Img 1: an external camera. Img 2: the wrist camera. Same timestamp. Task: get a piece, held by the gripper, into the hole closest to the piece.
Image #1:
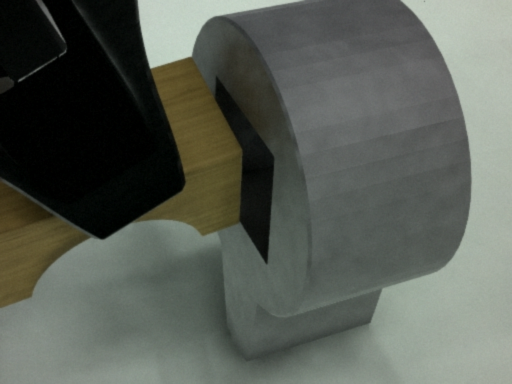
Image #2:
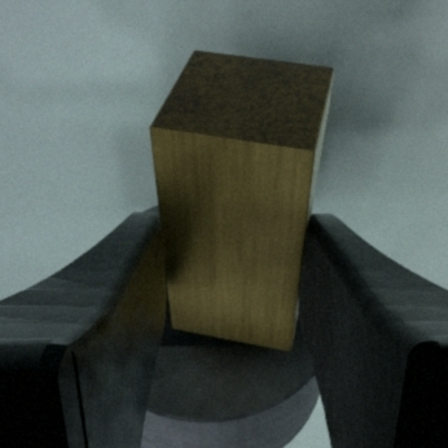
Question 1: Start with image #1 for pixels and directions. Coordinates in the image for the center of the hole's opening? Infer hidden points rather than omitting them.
[241, 169]
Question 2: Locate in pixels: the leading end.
[216, 141]
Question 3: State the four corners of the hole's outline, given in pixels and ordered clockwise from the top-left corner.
[215, 74], [274, 157], [267, 266], [214, 180]
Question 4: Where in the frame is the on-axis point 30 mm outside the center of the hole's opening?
[110, 201]
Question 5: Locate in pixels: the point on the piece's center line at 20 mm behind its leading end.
[131, 168]
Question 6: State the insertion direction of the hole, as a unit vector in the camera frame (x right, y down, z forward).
[0.92, -0.23, 0.33]
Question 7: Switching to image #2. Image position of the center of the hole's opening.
[209, 292]
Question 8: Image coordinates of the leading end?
[243, 295]
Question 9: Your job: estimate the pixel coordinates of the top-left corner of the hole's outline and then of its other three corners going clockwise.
[151, 245], [268, 244], [274, 345], [142, 346]
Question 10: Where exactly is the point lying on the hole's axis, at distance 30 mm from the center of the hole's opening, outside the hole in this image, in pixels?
[206, 217]
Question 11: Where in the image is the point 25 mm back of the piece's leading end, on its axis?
[244, 224]
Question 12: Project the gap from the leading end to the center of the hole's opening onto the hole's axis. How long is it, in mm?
2.7 mm
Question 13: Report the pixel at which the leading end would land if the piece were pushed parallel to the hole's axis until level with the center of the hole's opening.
[242, 300]
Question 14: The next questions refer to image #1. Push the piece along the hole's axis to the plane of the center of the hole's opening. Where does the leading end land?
[227, 138]
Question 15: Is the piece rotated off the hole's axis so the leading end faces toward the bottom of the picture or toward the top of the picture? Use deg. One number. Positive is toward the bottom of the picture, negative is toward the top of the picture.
-5
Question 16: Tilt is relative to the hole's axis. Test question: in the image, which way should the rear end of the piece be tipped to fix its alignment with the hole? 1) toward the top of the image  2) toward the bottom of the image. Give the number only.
1
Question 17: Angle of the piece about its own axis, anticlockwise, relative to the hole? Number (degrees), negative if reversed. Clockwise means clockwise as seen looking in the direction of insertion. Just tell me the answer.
-14
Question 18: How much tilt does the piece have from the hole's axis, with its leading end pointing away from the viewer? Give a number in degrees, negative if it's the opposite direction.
-4
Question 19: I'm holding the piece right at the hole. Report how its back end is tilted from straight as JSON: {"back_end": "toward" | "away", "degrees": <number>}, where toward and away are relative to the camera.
{"back_end": "away", "degrees": 4}
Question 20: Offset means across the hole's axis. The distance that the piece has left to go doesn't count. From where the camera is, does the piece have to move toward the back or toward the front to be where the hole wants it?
front
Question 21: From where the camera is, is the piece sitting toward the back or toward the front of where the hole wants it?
back
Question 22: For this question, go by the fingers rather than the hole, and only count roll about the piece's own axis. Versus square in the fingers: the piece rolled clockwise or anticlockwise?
clockwise
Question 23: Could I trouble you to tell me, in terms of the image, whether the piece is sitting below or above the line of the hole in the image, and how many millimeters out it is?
Above, 7.5 mm
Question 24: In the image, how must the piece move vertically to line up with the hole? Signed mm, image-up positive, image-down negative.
-7.5 mm
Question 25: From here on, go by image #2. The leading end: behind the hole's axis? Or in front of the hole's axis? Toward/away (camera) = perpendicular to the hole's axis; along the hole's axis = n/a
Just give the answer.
in front
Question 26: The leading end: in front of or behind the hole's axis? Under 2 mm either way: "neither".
in front
